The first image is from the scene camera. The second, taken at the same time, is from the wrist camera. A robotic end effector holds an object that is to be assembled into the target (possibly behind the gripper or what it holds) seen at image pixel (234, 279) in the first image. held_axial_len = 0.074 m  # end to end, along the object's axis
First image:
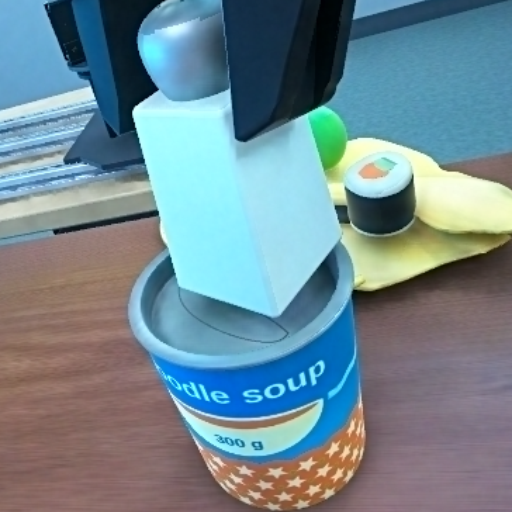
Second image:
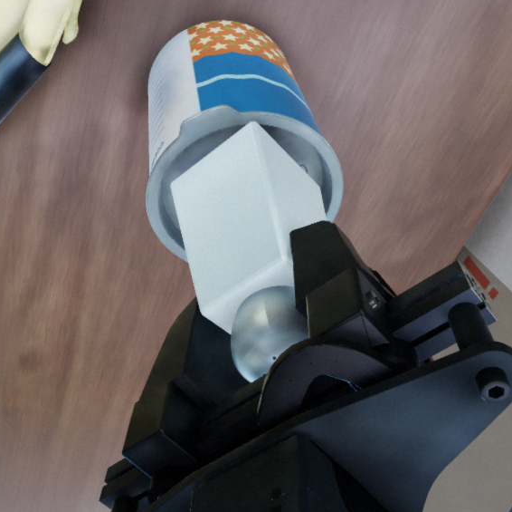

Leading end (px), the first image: (259, 263)
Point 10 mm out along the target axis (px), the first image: (226, 252)
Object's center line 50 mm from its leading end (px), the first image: (214, 101)
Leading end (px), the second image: (246, 184)
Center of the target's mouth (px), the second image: (246, 201)
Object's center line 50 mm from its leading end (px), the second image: (271, 298)
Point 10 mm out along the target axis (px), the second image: (249, 219)
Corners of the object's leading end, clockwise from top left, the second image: (167, 182), (253, 117), (321, 186), (239, 242)
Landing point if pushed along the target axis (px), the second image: (245, 180)
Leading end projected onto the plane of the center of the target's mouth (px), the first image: (261, 269)
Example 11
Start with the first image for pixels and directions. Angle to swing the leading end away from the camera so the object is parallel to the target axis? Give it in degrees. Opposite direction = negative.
-0.7
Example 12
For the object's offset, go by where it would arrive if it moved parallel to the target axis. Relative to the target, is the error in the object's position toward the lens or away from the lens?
Away from the lens
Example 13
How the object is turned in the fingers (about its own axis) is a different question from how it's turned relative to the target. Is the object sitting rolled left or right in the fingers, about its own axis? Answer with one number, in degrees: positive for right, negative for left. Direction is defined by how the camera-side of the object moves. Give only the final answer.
-0.4
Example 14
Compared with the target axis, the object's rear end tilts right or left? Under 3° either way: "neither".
neither
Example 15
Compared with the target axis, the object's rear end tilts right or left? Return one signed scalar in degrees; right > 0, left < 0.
-1.4
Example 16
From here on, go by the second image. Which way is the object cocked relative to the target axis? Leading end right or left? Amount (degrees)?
Left, 0.3°
